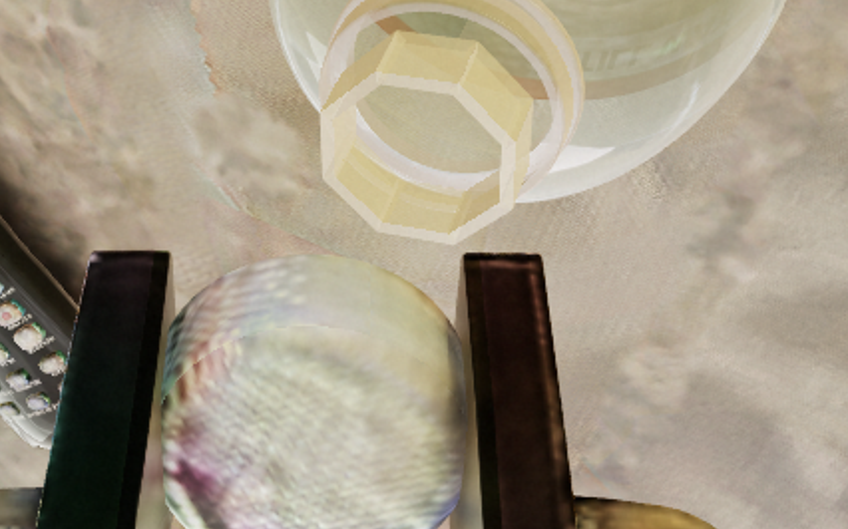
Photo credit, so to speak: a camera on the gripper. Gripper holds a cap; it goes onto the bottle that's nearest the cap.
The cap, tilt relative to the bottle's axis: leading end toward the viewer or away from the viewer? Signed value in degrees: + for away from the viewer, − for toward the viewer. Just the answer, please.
14
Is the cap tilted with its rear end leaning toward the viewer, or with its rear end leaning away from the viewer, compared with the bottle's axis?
toward
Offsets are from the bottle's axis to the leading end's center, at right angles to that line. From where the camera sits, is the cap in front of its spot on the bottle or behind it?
in front
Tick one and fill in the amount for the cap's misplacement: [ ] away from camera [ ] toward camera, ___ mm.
Toward camera, 1.7 mm
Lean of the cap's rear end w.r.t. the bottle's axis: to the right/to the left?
right
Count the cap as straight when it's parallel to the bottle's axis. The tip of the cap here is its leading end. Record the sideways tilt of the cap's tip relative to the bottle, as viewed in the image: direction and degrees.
Left, 14°
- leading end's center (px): (311, 385)
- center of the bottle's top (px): (415, 161)
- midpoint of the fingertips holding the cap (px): (312, 328)
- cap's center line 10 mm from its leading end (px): (310, 459)
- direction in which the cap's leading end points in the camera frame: [0.04, -0.57, 0.82]
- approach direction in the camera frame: [0.34, -0.65, 0.68]
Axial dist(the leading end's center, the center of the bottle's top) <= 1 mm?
no
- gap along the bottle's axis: 35.3 mm
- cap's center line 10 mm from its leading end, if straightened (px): (273, 468)
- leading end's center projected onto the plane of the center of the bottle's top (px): (420, 148)
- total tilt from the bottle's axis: 20°
